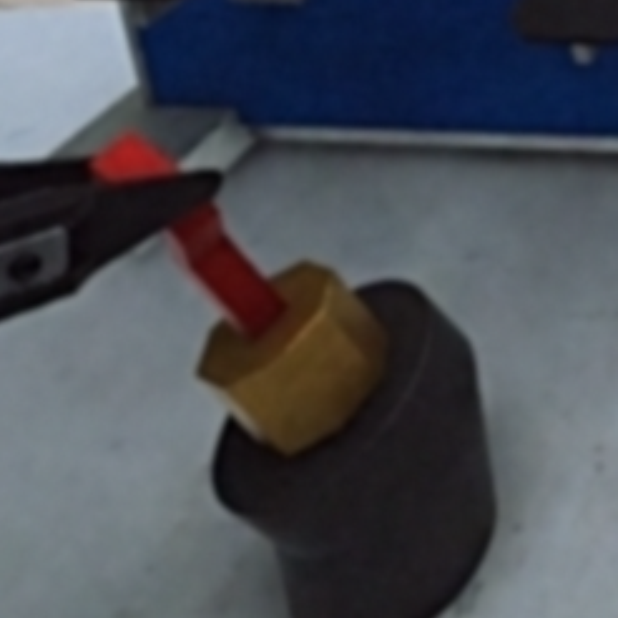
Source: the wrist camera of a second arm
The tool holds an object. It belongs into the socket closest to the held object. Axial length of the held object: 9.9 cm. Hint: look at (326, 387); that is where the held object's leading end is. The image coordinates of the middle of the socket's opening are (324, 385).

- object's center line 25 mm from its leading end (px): (277, 333)
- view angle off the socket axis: 51.3°
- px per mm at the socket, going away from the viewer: 2.2
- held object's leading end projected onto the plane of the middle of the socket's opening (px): (330, 390)
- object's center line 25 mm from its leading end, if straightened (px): (272, 340)
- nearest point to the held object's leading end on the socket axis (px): (320, 382)

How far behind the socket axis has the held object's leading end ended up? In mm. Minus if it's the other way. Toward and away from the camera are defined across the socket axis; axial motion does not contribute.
-3.6

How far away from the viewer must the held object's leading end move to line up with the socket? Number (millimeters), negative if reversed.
3.6

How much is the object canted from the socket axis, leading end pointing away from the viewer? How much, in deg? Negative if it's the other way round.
-0.8

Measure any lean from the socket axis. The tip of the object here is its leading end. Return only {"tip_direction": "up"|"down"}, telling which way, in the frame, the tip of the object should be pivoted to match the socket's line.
{"tip_direction": "up"}

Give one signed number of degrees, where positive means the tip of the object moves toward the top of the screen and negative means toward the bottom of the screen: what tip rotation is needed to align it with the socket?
3.9
